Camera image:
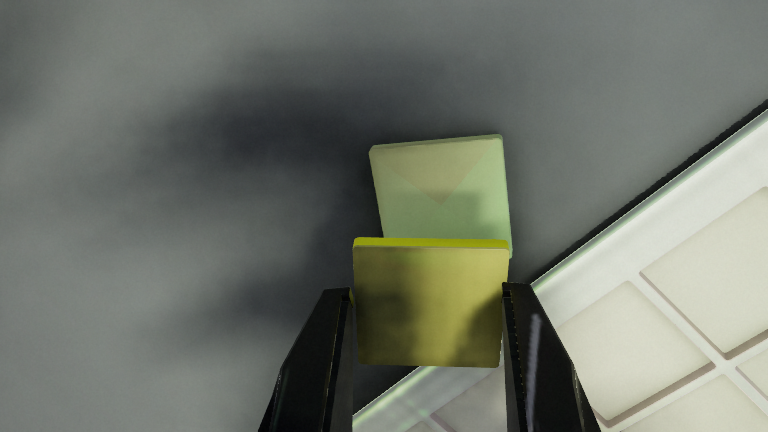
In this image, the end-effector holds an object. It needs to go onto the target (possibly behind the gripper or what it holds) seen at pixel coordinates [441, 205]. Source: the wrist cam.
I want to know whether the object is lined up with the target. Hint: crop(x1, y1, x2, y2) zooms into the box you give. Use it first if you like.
crop(250, 12, 670, 432)
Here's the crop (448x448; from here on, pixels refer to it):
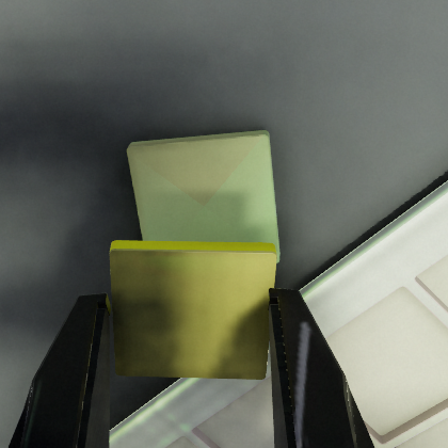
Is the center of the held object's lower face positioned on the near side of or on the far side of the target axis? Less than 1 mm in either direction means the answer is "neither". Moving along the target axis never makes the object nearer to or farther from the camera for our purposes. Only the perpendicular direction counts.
far side
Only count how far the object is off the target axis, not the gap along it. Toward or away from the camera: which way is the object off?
Away from the camera
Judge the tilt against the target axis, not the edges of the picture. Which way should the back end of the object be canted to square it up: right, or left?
It should be canted left.
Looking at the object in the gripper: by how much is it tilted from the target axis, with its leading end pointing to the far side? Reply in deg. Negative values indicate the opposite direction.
-2
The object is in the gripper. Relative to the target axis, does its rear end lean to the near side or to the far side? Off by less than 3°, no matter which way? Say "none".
none
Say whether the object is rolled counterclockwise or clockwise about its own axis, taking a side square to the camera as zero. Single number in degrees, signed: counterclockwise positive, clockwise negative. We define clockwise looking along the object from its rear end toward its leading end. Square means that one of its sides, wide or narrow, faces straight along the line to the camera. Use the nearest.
-1
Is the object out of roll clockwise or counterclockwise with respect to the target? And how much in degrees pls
clockwise, 9°
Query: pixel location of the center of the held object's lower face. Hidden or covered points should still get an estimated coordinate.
[191, 306]
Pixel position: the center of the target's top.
[204, 206]
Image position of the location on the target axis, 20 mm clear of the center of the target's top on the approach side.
[189, 256]
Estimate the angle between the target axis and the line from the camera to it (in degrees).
26°
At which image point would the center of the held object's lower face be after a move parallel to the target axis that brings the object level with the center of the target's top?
[205, 249]
